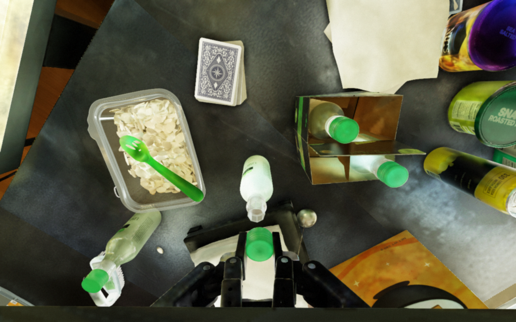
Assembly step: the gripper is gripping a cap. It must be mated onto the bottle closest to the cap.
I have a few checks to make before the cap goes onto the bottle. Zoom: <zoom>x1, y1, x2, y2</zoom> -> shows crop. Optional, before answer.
<zoom>210, 180, 310, 280</zoom>
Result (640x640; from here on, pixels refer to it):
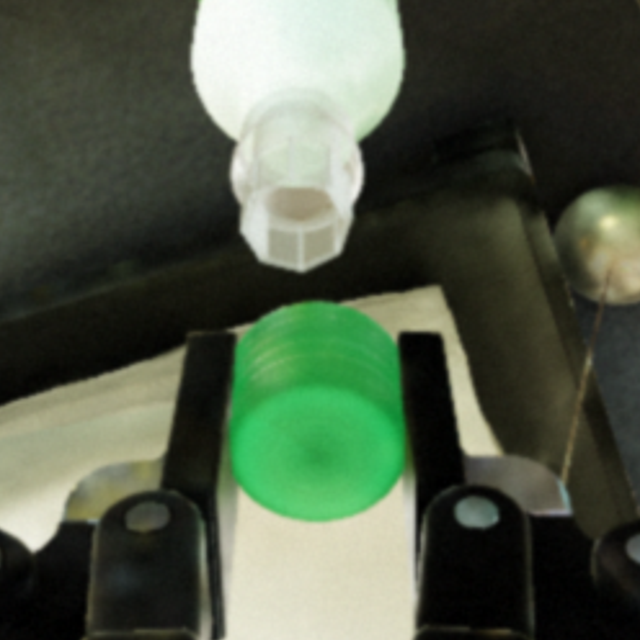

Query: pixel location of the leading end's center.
[317, 367]

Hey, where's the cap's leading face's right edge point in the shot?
[402, 367]

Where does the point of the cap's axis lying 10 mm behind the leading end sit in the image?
[317, 414]

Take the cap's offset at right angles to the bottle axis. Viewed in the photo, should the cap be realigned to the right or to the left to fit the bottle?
Left

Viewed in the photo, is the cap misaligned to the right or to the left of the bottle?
Right

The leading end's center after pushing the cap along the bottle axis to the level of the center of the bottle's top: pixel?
[314, 197]

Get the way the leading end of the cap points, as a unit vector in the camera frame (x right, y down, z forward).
[0.01, -0.33, 0.95]

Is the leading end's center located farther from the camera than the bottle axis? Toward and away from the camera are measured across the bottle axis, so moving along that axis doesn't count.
no

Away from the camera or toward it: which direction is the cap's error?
Toward the camera.

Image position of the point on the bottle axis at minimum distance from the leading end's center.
[294, 397]

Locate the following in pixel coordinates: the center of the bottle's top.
[296, 224]
